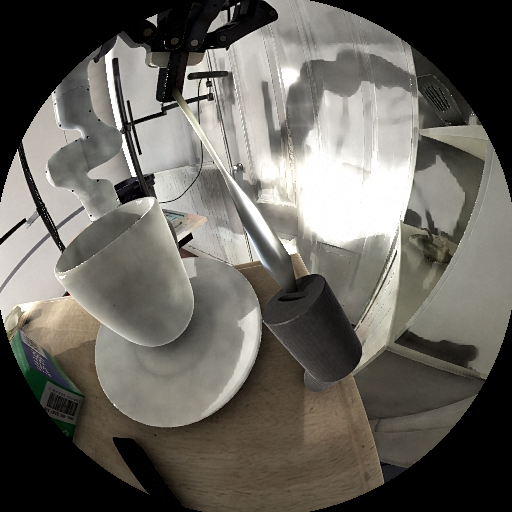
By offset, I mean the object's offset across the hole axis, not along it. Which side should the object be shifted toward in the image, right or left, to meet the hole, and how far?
Left, 1.3 mm
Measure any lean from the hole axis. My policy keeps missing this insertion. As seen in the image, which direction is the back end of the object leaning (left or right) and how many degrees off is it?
Right, 7 degrees
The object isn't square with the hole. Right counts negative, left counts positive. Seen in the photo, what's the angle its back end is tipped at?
-7°
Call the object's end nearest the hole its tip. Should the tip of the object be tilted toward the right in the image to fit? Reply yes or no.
yes
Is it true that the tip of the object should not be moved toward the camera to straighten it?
Yes
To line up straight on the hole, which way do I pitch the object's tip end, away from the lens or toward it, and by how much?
Away from the lens, 4°
